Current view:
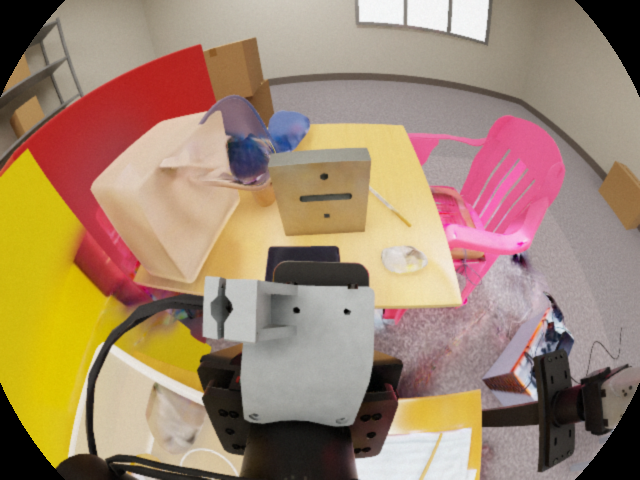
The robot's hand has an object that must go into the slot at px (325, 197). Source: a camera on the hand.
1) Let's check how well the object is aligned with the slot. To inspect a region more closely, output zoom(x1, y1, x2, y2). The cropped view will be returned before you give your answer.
zoom(250, 120, 430, 300)
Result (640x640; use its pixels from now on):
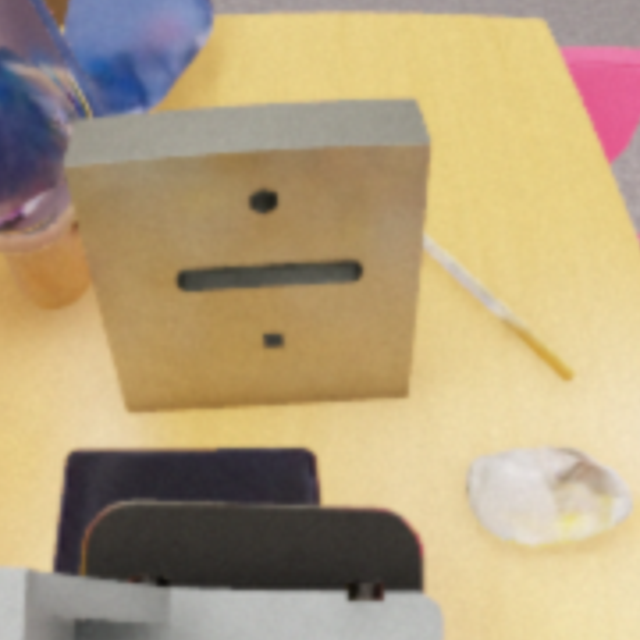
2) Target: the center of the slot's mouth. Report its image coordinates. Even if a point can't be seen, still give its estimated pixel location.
(269, 275)
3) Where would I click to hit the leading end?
(190, 453)
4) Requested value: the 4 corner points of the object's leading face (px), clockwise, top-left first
(68, 445), (313, 443), (311, 460), (71, 461)
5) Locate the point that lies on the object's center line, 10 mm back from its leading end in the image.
(190, 480)
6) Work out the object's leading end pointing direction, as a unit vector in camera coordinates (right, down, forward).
[-0.03, -0.77, 0.63]
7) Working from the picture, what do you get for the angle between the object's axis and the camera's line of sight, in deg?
52 degrees
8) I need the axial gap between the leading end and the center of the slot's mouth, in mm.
116 mm
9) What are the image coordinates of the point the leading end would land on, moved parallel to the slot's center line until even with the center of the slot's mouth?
(201, 219)
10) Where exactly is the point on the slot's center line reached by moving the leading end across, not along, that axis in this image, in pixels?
(277, 507)
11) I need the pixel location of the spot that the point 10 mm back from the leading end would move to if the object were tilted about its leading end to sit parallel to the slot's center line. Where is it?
(189, 480)
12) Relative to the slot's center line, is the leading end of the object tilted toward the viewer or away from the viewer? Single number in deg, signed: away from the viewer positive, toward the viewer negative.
0
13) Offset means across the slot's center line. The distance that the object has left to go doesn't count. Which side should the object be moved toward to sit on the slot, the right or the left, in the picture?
right
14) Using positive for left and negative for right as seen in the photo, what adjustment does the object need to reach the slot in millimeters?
-27 mm
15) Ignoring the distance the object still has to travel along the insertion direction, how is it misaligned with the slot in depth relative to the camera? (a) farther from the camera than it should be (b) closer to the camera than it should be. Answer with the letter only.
b
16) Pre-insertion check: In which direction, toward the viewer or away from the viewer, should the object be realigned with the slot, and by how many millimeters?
Away from the viewer, 29 mm
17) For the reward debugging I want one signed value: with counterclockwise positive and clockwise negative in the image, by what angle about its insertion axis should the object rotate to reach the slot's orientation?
5°
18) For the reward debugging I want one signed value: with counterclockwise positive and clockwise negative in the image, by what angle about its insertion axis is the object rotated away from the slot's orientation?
-5°
